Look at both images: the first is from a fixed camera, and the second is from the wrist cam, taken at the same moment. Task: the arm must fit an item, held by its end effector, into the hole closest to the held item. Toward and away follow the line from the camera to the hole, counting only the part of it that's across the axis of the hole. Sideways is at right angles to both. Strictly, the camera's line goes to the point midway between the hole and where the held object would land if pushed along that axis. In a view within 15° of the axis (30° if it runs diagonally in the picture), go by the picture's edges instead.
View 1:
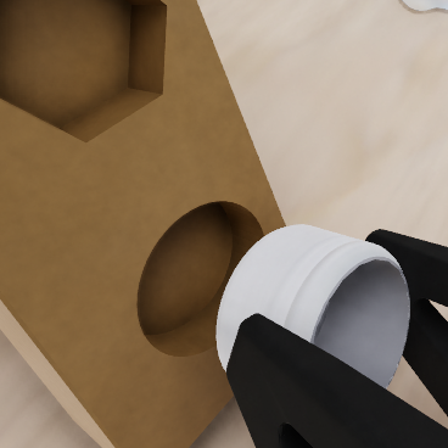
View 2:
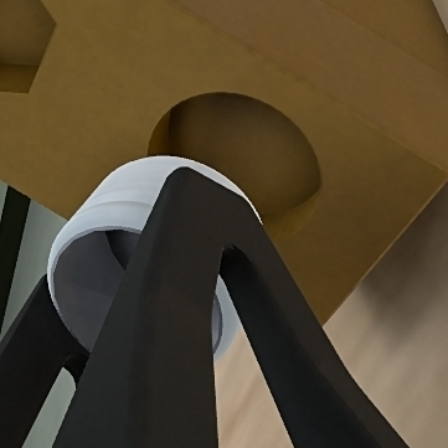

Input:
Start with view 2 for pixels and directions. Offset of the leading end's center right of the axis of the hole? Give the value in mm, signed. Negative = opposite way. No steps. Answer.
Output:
-3
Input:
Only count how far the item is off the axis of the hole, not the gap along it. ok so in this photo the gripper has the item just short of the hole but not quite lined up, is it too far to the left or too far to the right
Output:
too far to the left
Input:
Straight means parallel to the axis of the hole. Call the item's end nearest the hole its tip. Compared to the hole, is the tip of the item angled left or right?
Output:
Right.
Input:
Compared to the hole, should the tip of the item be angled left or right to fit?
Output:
Left.
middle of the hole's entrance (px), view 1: (208, 277)
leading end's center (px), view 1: (277, 304)
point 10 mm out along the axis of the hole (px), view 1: (237, 292)
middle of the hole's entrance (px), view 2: (231, 174)
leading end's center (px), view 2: (181, 233)
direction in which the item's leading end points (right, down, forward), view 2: [0.34, -0.51, 0.79]
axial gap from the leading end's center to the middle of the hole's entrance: 24 mm
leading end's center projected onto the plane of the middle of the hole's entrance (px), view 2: (219, 166)
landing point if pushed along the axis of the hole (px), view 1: (203, 269)
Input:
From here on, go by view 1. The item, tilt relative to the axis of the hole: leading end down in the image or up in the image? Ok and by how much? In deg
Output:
down, 2 degrees
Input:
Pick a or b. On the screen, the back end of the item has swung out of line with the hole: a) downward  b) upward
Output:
b
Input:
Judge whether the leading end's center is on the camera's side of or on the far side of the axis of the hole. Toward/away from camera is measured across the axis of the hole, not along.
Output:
camera's side
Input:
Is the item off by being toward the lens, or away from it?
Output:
Toward the lens, 2 mm.
